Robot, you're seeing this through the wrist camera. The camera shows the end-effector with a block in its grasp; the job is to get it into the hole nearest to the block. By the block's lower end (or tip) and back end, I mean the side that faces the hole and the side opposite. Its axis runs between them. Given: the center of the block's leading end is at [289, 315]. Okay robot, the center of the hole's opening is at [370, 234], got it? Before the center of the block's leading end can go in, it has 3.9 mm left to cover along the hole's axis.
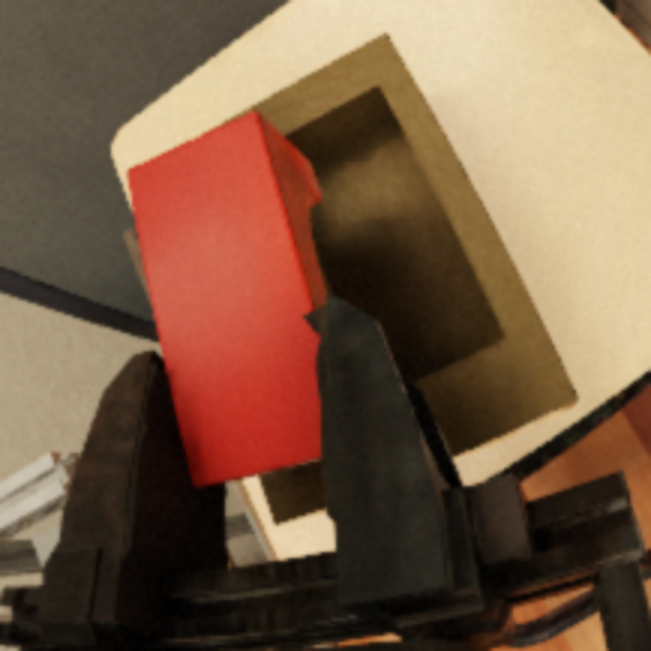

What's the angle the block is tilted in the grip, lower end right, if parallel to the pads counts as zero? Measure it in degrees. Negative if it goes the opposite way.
-2

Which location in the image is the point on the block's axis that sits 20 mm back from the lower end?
[249, 303]

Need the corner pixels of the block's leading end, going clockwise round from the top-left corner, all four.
[198, 210], [311, 162], [396, 437], [264, 474]

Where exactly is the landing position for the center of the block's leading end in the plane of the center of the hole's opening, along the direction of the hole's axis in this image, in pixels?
[296, 319]

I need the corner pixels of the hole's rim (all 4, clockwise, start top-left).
[257, 150], [378, 84], [506, 337], [356, 407]

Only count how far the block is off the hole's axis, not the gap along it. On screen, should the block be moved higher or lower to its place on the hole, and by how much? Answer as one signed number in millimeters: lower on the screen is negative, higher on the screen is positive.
+16.7 mm

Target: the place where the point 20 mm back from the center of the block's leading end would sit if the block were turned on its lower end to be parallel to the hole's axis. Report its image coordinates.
[247, 295]

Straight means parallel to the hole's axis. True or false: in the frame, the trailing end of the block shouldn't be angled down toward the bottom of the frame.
True

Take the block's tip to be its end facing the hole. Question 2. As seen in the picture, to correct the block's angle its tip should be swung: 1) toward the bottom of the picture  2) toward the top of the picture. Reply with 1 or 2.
1

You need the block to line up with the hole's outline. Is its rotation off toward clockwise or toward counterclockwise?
It's off toward clockwise.

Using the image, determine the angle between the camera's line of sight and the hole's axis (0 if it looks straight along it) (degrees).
23

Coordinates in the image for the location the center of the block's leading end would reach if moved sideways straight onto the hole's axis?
[365, 229]
